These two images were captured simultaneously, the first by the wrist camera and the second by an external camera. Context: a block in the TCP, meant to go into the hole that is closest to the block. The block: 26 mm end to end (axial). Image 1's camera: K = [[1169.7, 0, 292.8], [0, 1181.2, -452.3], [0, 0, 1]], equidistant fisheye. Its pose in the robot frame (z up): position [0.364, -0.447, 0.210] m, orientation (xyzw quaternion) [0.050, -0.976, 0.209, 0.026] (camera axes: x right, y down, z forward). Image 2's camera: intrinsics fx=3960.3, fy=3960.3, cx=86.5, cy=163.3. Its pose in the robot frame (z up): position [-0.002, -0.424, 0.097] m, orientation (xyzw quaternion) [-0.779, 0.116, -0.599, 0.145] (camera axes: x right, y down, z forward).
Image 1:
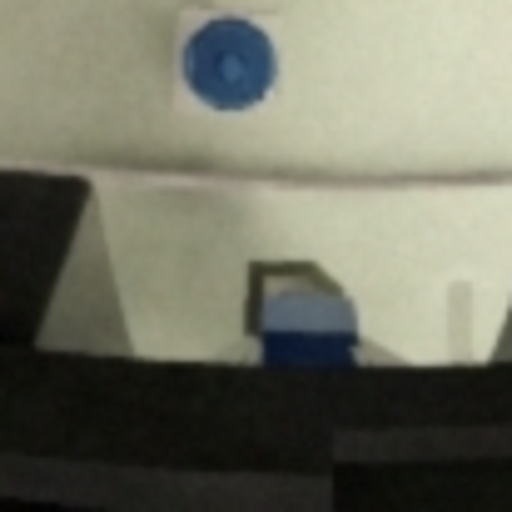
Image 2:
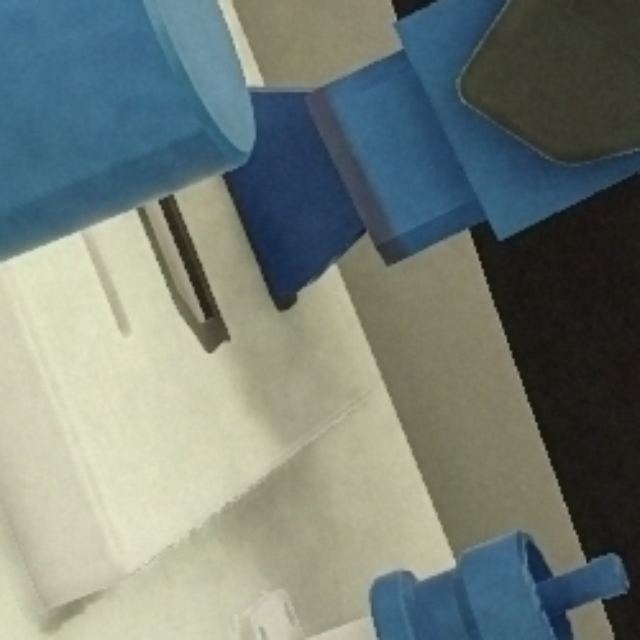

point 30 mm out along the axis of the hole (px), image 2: (472, 104)
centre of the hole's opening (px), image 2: (165, 227)
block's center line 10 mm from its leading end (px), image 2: (448, 131)
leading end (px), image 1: (305, 343)
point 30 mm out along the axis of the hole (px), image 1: (310, 379)
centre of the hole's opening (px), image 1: (294, 330)
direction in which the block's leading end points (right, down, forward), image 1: [0.01, 0.34, 0.94]
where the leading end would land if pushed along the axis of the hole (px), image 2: (174, 249)
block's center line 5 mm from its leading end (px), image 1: (305, 353)
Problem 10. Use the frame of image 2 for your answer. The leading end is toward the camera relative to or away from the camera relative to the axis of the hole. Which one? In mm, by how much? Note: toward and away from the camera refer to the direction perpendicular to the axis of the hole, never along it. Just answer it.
0 mm
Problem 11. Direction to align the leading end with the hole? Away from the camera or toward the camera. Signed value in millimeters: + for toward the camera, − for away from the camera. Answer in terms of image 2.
0
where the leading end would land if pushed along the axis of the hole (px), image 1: (296, 317)
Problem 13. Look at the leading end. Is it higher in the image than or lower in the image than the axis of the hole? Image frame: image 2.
lower
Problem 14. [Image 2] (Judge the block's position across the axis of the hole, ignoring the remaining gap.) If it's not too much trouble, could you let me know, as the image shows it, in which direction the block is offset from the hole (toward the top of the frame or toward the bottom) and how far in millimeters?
Toward the bottom of the frame, 2 mm
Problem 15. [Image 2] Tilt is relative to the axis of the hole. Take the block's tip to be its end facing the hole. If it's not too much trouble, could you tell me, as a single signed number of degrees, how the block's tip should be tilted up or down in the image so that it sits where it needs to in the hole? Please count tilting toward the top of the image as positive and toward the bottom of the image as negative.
+4°
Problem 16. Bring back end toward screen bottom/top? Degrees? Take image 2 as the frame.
Toward screen bottom, 4°
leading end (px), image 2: (347, 180)
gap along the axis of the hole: 17 mm
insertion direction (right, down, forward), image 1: [-0.07, 0.41, 0.91]
